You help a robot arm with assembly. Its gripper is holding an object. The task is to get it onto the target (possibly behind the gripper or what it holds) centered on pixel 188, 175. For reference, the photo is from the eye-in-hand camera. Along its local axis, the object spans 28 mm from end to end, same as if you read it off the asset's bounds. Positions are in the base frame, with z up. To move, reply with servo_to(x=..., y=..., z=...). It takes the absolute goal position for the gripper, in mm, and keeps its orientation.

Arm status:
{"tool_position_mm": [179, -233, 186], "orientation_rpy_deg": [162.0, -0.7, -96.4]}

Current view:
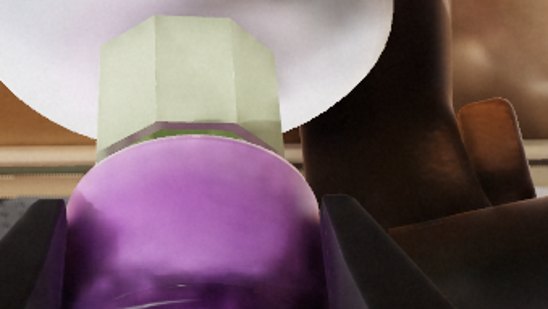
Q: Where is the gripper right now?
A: [179, -233, 186]

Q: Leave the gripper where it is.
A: servo_to(x=179, y=-233, z=186)
